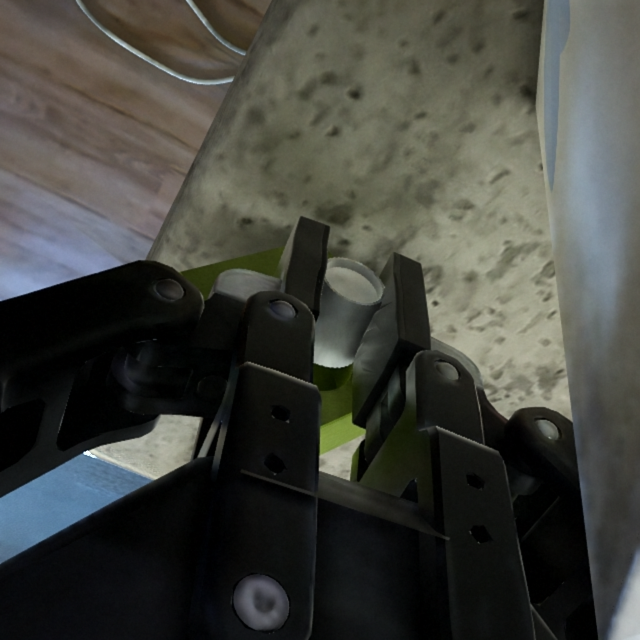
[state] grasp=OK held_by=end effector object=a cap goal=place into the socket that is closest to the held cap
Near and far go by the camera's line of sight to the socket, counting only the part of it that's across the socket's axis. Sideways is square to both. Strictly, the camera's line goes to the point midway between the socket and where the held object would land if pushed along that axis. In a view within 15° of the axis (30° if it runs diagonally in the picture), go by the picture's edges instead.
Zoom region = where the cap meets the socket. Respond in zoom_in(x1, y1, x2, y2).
zoom_in(210, 250, 390, 430)
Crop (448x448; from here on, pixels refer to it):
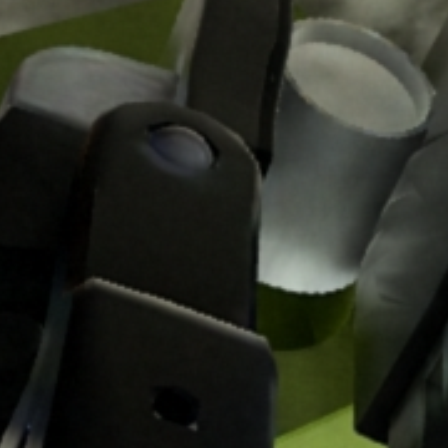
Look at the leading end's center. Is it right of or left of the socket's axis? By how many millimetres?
left, 0.3 mm
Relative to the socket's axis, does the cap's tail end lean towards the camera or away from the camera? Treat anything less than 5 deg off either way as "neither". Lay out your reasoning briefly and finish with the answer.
Leading end at [276, 221]
10 mm back along its center line: [319, 143]
If it were straight, that would be at [316, 152]
The difference has a component of 9.6 px away from the camera
At about 7.99 px/mm, that's 9.6 / 7.99 = 1.2 mm
Its tail end leans asin(1.2 / 10) = 7° that way, so its leading end points towards the camera
Answer: away
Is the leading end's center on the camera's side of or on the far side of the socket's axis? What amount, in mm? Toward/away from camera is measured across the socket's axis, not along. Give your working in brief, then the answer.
Leading end at [276, 221], socket at [256, 262]
Gap along the axis ≈ 8.9 mm
Pushed straight in, it lands at [243, 279]
Its miss has a component of 20.7 px towards the camera
Scale that way ≈ 7.92 px/mm
Offset = 20.7 / 7.92 = 2.6 mm
Answer: camera's side, 2.6 mm
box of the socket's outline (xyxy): [153, 179, 355, 350]
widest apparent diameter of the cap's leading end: 202 px
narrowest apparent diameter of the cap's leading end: 126 px
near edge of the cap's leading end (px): [242, 280]
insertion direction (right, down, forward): [-0.34, 0.62, 0.71]
